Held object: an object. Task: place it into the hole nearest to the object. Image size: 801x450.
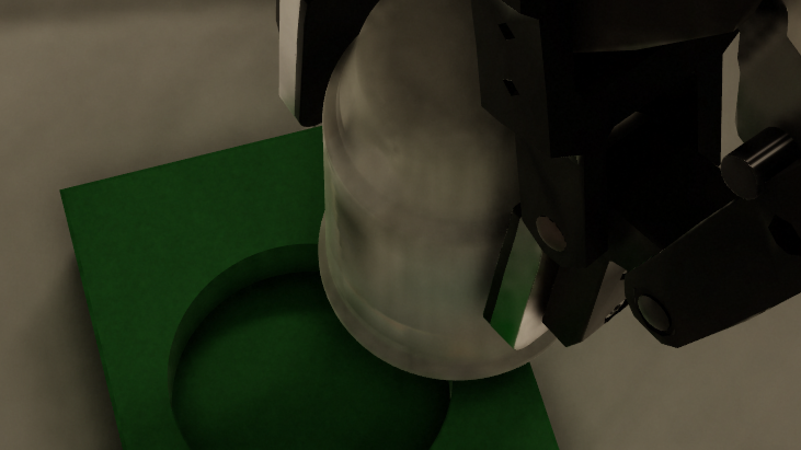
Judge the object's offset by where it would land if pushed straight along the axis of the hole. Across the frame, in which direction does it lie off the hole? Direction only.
right
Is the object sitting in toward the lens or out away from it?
out
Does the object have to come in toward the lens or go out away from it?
in
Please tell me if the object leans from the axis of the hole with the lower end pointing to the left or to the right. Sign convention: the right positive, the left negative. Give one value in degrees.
1
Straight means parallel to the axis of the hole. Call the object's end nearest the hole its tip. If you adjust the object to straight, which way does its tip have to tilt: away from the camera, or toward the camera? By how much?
Toward the camera, 2 degrees
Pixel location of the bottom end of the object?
(455, 254)
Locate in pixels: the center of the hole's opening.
(309, 372)
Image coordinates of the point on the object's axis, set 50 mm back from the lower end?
(460, 116)
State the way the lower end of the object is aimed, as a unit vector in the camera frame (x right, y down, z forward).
[0.06, 0.44, 0.90]
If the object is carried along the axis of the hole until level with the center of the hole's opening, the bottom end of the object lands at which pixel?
(452, 278)
